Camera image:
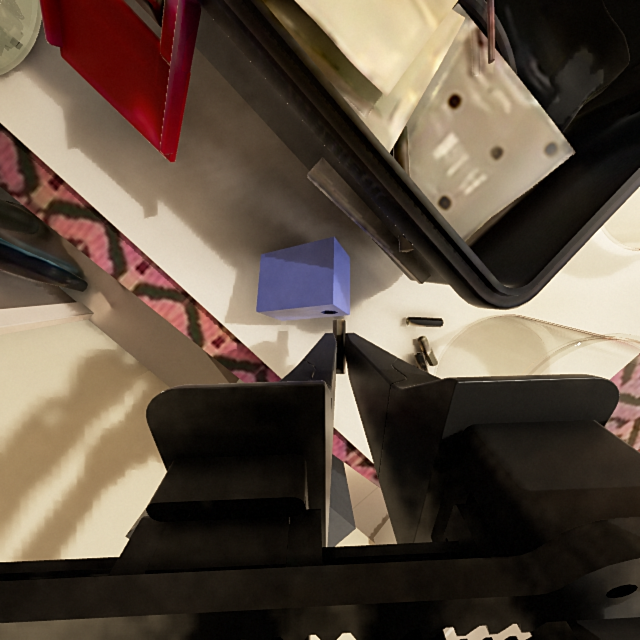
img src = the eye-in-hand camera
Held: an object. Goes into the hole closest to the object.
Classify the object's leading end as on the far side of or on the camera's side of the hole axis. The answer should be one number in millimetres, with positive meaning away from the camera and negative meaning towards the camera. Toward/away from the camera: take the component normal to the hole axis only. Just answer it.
+4.1
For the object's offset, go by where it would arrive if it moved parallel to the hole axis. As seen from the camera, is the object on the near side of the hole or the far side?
far
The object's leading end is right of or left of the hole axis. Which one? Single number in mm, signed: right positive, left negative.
+4.9
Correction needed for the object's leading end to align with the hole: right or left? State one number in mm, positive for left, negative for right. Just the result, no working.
+4.9
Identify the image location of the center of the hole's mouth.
[329, 312]
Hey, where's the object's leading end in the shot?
[339, 319]
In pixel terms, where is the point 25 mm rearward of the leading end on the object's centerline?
[339, 371]
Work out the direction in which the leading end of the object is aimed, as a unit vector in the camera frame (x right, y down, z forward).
[0.02, -0.98, 0.18]
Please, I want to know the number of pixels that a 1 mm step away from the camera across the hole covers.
0.5
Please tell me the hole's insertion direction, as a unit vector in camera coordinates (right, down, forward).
[0.03, -0.98, 0.21]
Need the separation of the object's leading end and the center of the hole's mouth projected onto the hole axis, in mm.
2.6 mm
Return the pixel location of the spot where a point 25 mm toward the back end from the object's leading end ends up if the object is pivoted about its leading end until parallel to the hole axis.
[338, 371]
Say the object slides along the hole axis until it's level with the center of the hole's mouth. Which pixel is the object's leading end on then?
[339, 314]
